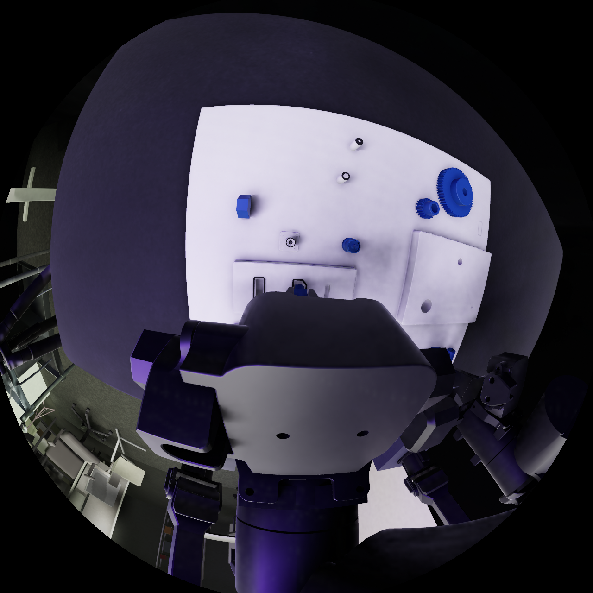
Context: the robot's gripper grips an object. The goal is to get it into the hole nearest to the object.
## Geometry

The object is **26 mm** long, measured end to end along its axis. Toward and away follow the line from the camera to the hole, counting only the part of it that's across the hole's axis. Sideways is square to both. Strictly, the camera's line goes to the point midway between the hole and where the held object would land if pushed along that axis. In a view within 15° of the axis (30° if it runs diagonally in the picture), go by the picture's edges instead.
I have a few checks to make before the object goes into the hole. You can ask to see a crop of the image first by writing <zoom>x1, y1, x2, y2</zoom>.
<zoom>240, 230, 340, 330</zoom>
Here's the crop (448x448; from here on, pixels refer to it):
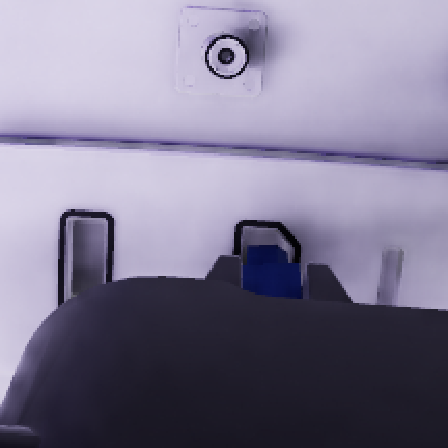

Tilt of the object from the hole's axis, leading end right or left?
Right

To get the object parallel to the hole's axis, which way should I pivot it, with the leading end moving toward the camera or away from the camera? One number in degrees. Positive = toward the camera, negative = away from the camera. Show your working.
Leading end at [268, 279]
10 mm back along its center line: [269, 308]
If it were straight, that would be at [274, 294]
The difference has a component of 12.2 px away from the camera
At about 4.86 px/mm, that's 12.2 / 4.86 = 2.5 mm
Its rear end leans asin(2.5 / 10) = 14° that way, so its leading end points toward the camera
Answer: -14

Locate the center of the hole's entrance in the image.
[265, 273]

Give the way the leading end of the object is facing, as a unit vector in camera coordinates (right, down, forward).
[0.00, -0.59, 0.81]

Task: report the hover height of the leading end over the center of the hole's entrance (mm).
4.7 mm
